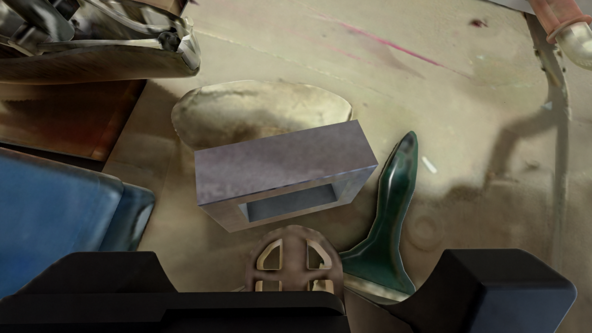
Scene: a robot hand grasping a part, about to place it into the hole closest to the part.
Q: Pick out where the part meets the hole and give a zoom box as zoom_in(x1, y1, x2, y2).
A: zoom_in(140, 113, 360, 333)
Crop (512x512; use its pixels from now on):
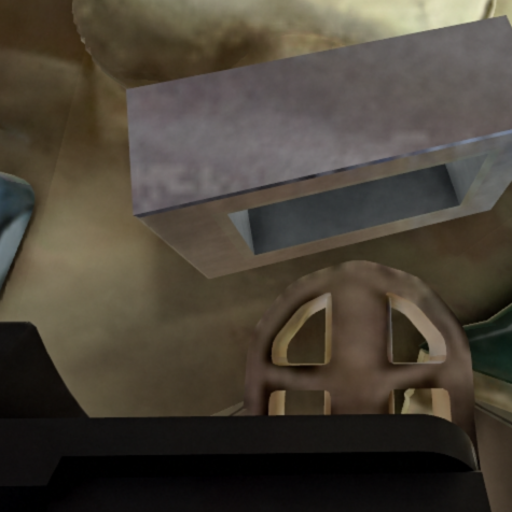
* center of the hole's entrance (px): (360, 209)
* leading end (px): (357, 269)
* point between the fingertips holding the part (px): (355, 412)
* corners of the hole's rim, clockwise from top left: (227, 214), (488, 153), (459, 205), (254, 255)
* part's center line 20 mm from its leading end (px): (358, 340)
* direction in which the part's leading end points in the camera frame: [-0.01, -0.91, 0.41]
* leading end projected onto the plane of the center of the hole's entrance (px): (352, 246)

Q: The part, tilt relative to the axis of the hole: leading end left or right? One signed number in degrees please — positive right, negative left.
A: +14

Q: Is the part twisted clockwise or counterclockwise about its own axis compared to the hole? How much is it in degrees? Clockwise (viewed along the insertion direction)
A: 1° counterclockwise

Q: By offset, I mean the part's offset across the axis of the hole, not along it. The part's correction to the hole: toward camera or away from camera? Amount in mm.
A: Toward camera, 34.3 mm.

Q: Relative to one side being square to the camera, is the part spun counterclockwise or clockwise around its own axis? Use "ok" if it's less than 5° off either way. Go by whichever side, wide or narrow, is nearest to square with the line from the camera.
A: ok

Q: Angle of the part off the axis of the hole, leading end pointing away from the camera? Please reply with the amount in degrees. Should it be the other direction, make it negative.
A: -3
